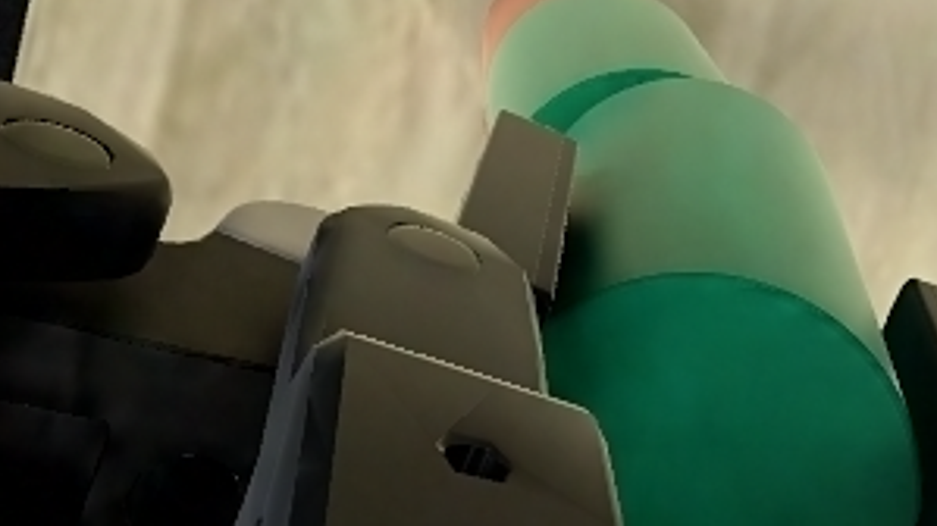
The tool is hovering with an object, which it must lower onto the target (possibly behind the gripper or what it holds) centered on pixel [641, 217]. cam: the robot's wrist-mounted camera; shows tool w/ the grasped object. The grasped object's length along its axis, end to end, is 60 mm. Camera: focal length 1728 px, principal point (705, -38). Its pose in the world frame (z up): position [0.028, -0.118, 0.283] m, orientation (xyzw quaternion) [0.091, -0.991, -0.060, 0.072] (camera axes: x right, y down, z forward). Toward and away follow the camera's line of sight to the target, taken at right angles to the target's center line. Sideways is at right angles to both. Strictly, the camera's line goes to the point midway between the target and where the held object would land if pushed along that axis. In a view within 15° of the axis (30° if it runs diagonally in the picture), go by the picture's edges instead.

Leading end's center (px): (684, 224)
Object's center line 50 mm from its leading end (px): (690, 436)
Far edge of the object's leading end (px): (735, 360)
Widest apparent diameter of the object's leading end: 303 px
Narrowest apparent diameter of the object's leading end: 291 px
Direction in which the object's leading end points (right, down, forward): [-0.02, -0.14, 0.99]
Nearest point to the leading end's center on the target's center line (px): (642, 223)
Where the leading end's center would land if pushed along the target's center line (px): (681, 219)
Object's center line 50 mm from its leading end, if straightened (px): (770, 429)

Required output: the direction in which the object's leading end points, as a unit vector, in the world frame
[-0.11, -0.03, -0.99]

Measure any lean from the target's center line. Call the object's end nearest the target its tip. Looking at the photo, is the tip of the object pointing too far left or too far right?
It's pointing too far right.

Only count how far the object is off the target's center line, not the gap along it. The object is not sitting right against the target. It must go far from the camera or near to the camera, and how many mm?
Near to the camera, by 1.7 mm.

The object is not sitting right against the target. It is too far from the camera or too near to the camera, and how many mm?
Too far from the camera, by 1.7 mm.

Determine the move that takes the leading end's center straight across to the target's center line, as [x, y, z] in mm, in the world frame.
[4.0, 0.4, 0.0]

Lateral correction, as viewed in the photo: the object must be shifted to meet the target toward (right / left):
Left

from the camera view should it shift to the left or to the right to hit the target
to the left

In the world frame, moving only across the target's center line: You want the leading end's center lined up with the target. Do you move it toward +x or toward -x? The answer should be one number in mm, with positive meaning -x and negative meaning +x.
-4.0
